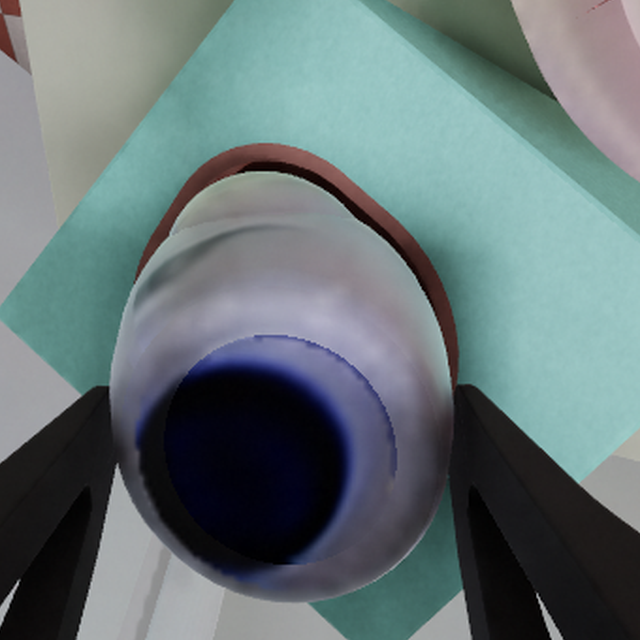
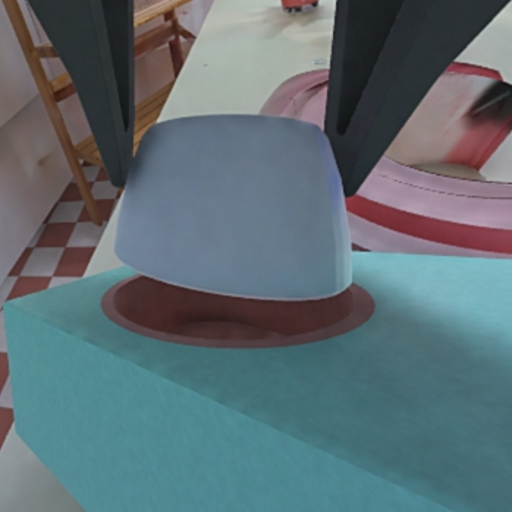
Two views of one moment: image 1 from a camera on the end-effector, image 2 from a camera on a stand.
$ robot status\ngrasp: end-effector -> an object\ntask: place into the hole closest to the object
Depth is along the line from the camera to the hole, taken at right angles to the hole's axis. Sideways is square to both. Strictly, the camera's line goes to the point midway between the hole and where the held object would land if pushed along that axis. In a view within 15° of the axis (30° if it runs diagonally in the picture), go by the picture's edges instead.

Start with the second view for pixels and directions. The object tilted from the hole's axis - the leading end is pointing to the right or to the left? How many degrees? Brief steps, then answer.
Leading end at (219, 261)
30 mm back along its center line: (224, 159)
If it were straight, that would be at (206, 160)
The difference has a component of 18.0 px to the right
At about 3.51 px/mm, that's 18.0 / 3.51 = 5.1 mm
Its tail end leans asin(5.1 / 30) = 10° that way, so its leading end points to the left
Final answer: left, 10°
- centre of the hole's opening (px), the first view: (290, 327)
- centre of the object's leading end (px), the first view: (286, 341)
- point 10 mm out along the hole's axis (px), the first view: (280, 344)
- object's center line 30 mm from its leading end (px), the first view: (283, 407)
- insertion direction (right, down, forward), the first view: [0.18, -0.11, 0.98]
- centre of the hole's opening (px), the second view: (220, 287)
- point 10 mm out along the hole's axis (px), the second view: (216, 253)
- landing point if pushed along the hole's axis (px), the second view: (222, 287)
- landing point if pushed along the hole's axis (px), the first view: (292, 329)
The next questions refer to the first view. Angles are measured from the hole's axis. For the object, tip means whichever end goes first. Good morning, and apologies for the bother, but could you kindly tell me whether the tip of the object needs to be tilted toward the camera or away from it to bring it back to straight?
Toward
